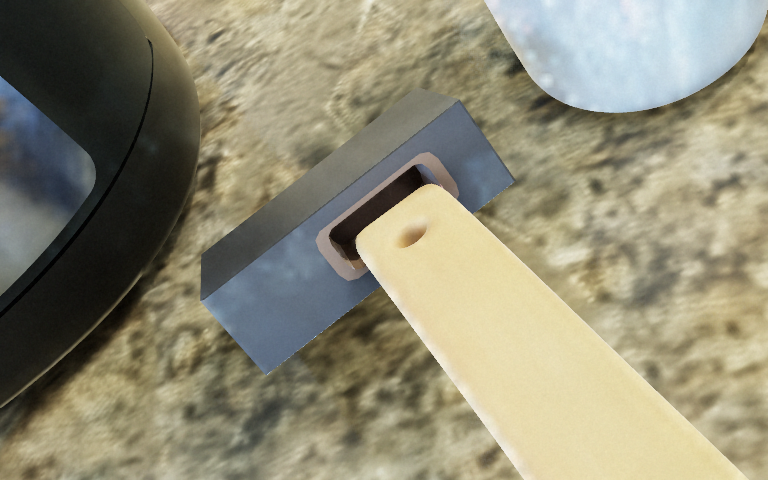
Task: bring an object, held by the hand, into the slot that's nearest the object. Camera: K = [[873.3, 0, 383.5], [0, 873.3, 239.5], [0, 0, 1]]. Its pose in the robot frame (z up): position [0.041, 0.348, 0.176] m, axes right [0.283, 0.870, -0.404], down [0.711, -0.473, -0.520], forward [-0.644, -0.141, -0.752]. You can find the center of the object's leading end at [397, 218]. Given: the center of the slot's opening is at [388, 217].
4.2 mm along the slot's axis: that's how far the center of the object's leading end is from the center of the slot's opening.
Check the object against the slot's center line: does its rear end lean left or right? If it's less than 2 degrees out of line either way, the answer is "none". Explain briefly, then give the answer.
Leading end at [397, 218]
50 mm back along its center line: [469, 300]
If it were straight, that would be at [449, 270]
The difference has a component of 21.7 px right
At about 4.77 px/mm, that's 21.7 / 4.77 = 4.5 mm
Its rear end leans asin(4.5 / 50) = 5° that way, so its leading end points left
Answer: Right
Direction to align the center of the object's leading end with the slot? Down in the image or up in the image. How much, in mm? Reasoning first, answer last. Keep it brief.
Leading end at [397, 218], slot at [388, 217]
Gap along the axis ≈ 4.2 mm
Pushed straight in, it lands at [394, 214]
Its miss has a component of 1.9 px up in the image
Scale that way ≈ 3.76 px/mm
Offset = 1.9 / 3.76 = 0.5 mm
Answer: 0.5 mm down
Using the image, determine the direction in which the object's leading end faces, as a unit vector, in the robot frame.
[-0.91, -0.20, -0.37]
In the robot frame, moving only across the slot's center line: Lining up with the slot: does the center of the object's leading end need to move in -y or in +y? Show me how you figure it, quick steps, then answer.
Move right ≈ -1.6 mm, along [0.12, 0.85, -0.51]
Move down in the image ≈ 0.5 mm, along [0.54, -0.49, -0.68]
y: -1.6 × 0.85 + 0.5 × -0.49 = -1.6 mm
Answer: -y
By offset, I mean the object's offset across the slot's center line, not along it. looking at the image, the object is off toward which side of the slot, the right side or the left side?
the right side
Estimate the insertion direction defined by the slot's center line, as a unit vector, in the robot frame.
[-0.83, -0.19, -0.52]
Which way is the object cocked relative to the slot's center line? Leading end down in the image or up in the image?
Up
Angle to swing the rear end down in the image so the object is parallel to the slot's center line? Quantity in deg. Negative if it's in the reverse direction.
-8
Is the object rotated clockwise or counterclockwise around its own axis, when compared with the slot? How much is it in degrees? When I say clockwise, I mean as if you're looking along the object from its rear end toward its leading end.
1 degree clockwise
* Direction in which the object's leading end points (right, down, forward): [-0.28, -0.36, 0.89]
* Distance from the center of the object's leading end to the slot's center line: 1.7 mm
